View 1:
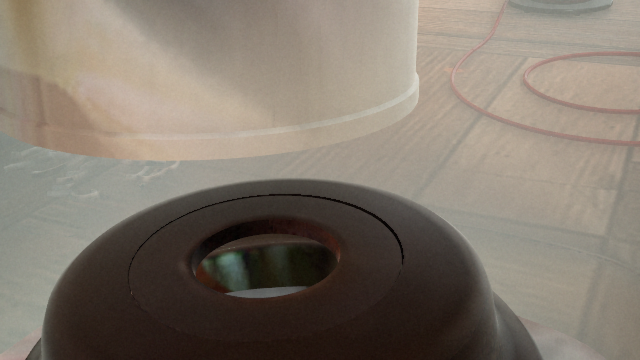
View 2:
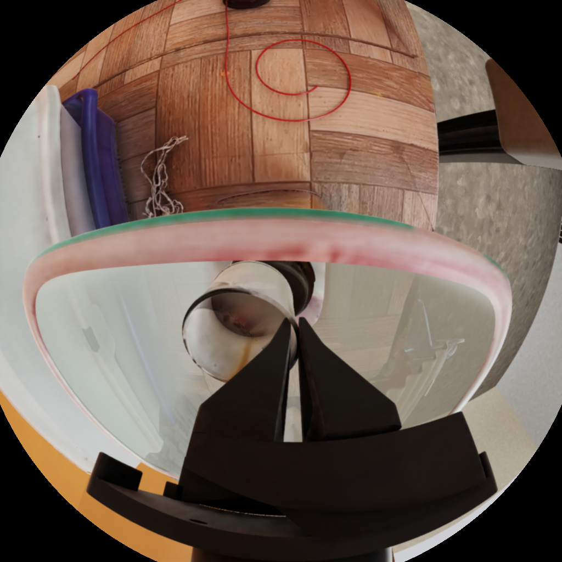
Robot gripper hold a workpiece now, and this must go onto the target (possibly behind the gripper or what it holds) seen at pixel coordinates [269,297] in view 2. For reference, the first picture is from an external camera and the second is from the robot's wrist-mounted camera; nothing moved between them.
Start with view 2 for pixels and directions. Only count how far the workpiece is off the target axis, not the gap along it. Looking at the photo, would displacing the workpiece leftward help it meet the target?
No

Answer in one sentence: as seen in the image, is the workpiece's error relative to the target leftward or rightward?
Its error is leftward.

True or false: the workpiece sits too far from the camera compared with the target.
False

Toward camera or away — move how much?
5.8 mm away from the camera.

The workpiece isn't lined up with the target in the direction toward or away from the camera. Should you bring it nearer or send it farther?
Farther

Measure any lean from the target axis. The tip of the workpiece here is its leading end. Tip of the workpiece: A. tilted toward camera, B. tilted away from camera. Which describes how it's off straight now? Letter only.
B

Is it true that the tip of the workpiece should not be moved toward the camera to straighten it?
No
